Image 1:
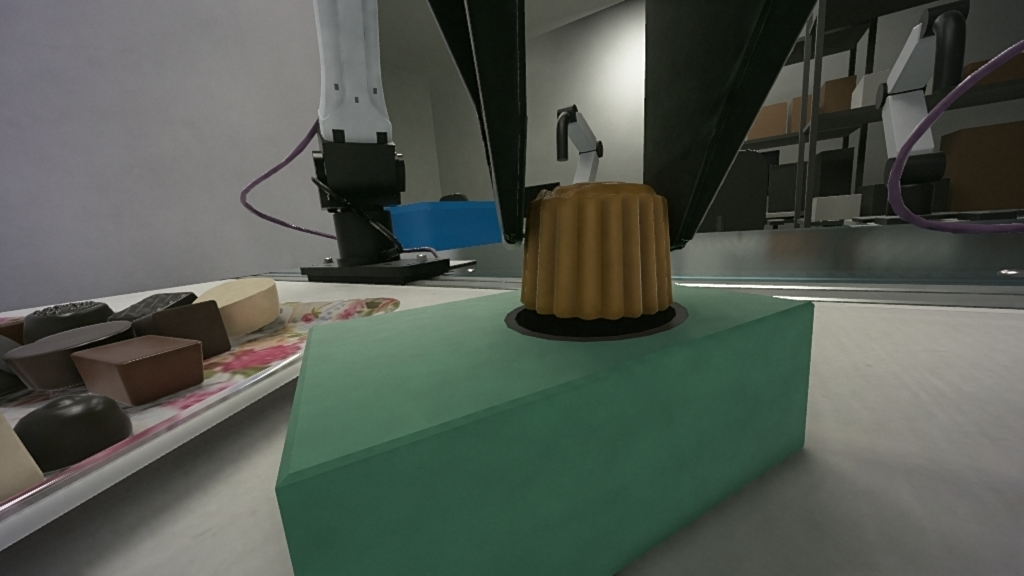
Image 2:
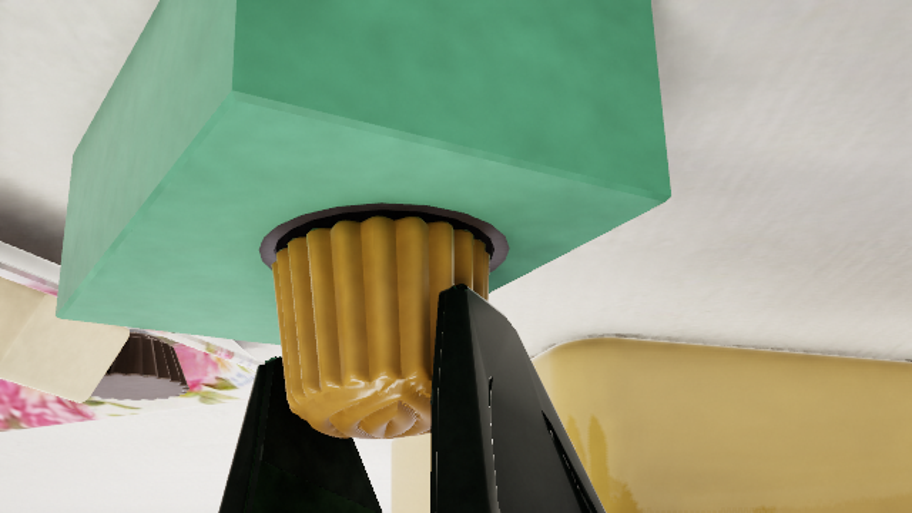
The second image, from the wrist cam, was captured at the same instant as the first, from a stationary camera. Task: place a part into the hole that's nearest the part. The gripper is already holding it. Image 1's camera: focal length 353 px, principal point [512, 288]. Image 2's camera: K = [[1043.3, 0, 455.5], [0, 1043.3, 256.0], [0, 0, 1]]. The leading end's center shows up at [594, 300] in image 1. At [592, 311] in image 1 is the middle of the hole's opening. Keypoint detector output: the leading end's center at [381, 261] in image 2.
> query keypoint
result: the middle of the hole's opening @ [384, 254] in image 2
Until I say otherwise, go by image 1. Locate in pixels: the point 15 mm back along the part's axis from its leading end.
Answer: [595, 223]
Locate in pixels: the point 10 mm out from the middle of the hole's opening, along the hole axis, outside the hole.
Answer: [590, 259]
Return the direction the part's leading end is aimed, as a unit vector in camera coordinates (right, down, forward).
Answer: [0.03, 0.98, 0.18]
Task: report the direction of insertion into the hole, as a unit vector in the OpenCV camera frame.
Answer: [0.08, 0.98, 0.18]
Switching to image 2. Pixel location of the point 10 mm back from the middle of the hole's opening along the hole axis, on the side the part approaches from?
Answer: [385, 326]
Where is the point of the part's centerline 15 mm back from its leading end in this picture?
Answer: [386, 372]
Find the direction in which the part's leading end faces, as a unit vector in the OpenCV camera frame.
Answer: [-0.07, -0.93, 0.37]
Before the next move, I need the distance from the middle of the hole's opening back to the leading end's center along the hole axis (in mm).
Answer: 2 mm
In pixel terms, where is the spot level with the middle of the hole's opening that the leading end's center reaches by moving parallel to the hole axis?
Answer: [381, 249]
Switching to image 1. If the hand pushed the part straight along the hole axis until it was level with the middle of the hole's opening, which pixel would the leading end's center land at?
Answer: [594, 308]
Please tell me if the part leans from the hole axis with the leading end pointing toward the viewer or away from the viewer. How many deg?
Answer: Toward, 1°
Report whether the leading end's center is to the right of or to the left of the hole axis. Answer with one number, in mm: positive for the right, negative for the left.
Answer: 0
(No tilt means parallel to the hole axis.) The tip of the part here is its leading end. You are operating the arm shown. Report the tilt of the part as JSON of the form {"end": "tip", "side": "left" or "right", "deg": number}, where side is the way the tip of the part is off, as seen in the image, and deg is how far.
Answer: {"end": "tip", "side": "left", "deg": 3}
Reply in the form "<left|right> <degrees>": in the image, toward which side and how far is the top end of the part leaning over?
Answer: right 3
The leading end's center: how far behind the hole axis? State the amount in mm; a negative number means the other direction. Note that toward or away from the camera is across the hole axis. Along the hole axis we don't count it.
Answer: 2
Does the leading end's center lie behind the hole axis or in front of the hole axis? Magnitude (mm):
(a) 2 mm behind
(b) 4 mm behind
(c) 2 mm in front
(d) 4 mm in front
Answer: a
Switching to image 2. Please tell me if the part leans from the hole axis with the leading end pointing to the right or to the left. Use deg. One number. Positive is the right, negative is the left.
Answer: -2
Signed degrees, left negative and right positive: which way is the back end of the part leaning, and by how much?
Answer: +2°
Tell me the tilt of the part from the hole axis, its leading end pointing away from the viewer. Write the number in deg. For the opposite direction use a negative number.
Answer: 2
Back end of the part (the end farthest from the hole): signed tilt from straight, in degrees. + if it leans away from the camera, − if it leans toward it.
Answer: -2°
